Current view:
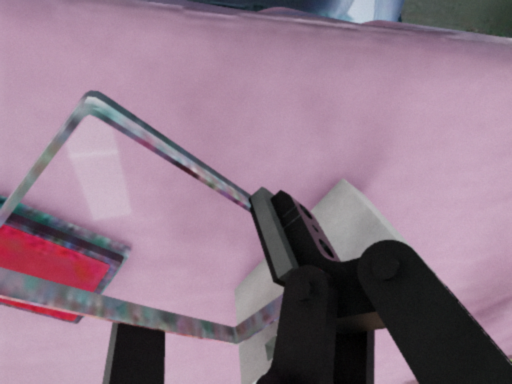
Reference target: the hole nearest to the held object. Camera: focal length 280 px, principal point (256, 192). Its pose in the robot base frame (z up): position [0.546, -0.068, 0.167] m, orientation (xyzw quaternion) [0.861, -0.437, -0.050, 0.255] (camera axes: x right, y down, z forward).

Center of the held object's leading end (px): (286, 303)
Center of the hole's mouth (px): (310, 315)
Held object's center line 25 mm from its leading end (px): (257, 290)
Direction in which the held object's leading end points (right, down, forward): [0.63, 0.49, 0.61]
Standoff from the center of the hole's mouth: 15.6 mm
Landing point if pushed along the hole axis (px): (306, 312)
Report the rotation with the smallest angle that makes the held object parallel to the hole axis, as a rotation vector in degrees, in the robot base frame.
[-12, 0, 9]
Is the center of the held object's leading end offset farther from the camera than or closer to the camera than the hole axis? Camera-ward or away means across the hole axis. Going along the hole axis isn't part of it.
Farther
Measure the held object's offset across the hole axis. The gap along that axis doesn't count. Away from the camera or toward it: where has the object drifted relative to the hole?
Away from it
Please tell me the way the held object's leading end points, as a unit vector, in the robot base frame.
[-0.16, -0.97, -0.20]
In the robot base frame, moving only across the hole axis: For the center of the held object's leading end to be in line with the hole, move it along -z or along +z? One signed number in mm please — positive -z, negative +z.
-2.8
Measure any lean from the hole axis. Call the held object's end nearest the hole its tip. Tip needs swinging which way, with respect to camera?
Toward the camera.
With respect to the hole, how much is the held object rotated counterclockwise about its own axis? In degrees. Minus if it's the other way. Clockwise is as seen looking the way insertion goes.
-1
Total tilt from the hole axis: 15°
